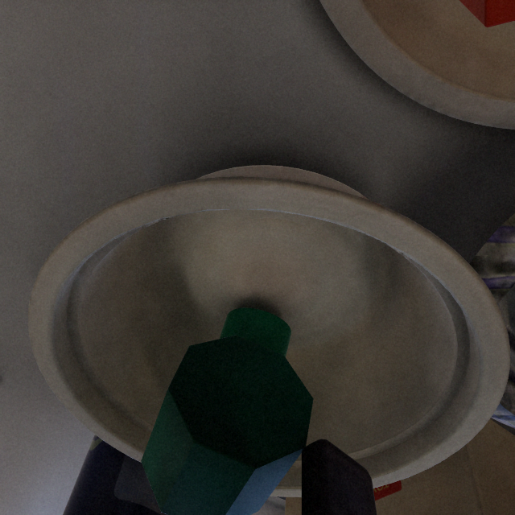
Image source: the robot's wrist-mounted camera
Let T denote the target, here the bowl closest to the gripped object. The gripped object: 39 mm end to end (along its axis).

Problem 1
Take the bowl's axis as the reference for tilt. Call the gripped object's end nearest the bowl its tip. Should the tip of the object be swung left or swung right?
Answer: It should be swung left.
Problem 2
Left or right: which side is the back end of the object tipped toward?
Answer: Left
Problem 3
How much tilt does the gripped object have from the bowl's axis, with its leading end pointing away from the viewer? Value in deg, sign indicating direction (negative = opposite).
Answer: 5
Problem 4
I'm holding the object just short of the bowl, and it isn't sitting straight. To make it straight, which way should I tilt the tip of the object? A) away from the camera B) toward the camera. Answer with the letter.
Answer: B
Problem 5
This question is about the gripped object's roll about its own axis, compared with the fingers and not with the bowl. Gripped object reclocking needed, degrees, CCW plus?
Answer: -24°
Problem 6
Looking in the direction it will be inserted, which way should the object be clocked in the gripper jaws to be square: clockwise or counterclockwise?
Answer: Clockwise
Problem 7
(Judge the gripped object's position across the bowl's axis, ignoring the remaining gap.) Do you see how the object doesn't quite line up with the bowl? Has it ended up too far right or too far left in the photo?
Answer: It's ended up too far left.
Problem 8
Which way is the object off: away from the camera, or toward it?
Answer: toward
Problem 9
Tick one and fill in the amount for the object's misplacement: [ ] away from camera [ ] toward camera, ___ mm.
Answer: Toward camera, 3.8 mm
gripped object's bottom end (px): (241, 382)
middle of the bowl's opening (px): (258, 384)
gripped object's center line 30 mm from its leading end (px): (214, 463)
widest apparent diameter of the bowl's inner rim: 429 px
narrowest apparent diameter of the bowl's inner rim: 272 px
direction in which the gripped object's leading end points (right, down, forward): [0.22, -0.53, 0.82]
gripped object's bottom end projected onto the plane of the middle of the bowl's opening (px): (242, 374)
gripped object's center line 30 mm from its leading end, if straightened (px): (227, 470)
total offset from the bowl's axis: 6.8 mm
